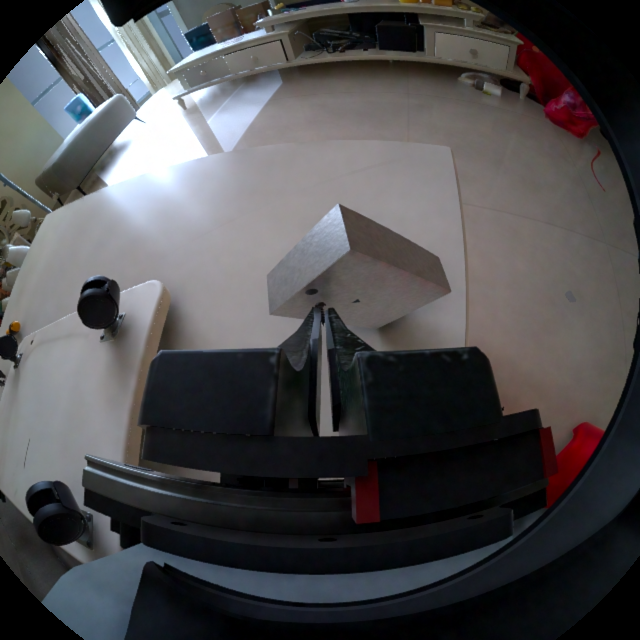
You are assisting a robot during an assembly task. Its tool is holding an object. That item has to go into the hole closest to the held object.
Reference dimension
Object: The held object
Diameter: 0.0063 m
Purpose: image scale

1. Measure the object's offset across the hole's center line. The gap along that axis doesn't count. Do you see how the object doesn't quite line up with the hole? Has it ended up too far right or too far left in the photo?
It's ended up too far right.

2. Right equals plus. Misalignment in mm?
3.4 mm

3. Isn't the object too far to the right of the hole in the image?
Yes

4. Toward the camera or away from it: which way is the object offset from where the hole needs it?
Away

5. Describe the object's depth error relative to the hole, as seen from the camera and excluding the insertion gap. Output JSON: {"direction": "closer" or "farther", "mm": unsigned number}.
{"direction": "farther", "mm": 8.0}

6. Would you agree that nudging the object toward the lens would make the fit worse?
No

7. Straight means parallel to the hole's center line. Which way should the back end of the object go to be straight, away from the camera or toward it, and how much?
Toward the camera, 12 degrees.
